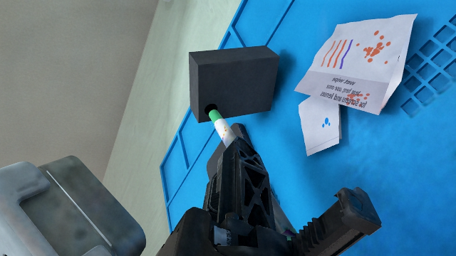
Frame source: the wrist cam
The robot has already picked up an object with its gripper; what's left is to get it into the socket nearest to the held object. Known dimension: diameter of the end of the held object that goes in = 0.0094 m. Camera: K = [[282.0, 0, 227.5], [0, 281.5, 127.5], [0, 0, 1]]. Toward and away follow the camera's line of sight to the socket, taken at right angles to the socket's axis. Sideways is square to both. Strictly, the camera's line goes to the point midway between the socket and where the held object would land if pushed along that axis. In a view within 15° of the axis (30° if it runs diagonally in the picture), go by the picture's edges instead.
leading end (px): x=212, y=112
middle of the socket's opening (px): x=211, y=109
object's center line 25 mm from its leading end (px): x=227, y=136
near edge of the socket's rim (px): x=208, y=104
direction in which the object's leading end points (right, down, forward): [-0.42, -0.67, 0.61]
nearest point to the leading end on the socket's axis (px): x=215, y=115
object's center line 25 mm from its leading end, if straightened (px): x=225, y=132
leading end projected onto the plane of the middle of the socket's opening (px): x=209, y=106
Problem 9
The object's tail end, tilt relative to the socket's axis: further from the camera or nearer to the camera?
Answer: further
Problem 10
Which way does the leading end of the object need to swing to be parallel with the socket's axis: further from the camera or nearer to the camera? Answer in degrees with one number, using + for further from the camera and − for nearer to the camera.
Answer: 10
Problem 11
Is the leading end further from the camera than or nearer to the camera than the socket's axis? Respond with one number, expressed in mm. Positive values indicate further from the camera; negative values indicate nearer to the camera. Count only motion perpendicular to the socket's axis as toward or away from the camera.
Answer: -3.6
